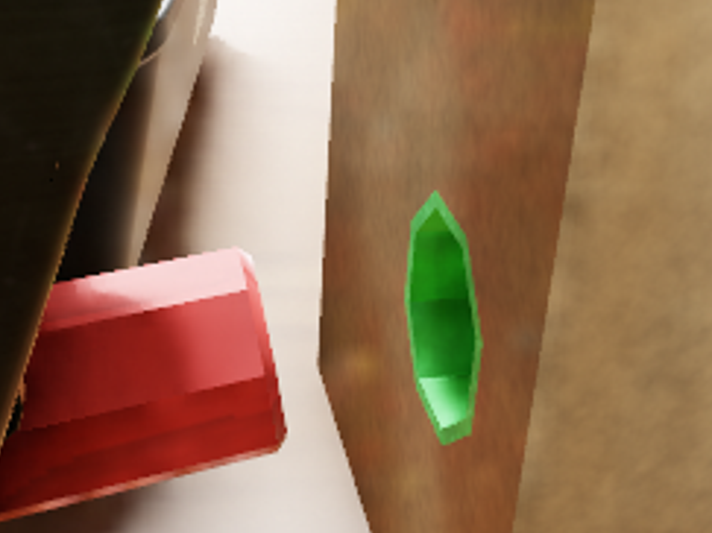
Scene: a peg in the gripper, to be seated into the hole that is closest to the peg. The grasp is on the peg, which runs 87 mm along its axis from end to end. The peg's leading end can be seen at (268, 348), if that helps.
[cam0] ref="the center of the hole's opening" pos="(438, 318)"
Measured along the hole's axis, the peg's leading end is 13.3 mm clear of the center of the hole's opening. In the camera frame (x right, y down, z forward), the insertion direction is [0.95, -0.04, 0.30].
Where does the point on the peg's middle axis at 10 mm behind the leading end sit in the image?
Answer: (125, 380)
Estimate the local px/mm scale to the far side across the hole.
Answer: 3.7
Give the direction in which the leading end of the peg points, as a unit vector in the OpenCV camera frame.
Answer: [0.96, -0.19, 0.23]
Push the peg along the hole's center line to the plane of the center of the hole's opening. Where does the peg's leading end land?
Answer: (447, 332)
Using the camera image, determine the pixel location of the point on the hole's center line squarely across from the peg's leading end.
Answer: (264, 333)
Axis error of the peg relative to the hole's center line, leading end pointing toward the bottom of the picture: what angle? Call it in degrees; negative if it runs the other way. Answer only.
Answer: -8
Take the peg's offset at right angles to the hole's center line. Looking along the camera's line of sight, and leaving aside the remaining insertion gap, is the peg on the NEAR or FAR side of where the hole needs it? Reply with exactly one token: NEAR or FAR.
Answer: NEAR
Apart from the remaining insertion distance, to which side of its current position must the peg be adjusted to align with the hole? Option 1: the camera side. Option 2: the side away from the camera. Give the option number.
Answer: 2
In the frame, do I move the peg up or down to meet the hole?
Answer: up
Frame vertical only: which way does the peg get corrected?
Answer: Toward the top
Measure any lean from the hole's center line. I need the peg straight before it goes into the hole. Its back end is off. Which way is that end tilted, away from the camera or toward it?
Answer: Away from the camera.
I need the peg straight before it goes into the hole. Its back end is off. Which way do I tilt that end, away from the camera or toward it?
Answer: Toward the camera.
